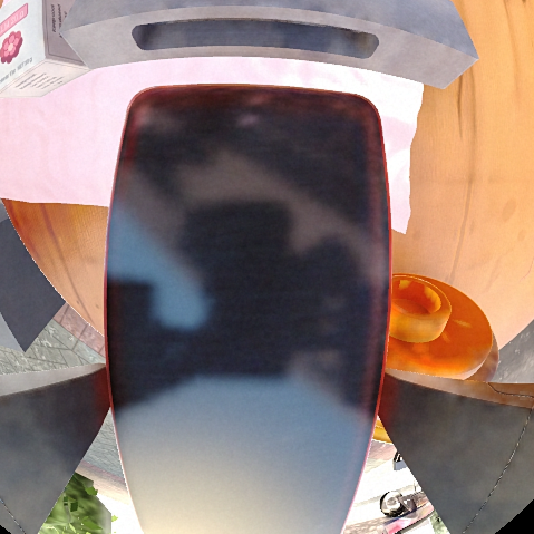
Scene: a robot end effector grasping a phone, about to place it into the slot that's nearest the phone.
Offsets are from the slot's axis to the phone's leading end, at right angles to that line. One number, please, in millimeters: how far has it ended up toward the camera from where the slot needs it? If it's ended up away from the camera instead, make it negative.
-9.1 mm

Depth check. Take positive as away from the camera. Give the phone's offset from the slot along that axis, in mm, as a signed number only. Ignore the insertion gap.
+9.1

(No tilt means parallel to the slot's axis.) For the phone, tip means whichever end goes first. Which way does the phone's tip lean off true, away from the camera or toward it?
Away

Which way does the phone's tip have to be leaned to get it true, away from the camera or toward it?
Toward

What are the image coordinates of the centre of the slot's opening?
(255, 33)

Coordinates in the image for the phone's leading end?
(255, 90)

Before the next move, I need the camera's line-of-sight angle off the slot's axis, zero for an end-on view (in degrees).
45°

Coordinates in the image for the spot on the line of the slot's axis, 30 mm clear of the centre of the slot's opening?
(251, 113)

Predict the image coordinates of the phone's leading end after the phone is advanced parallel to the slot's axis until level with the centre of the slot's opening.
(256, 51)
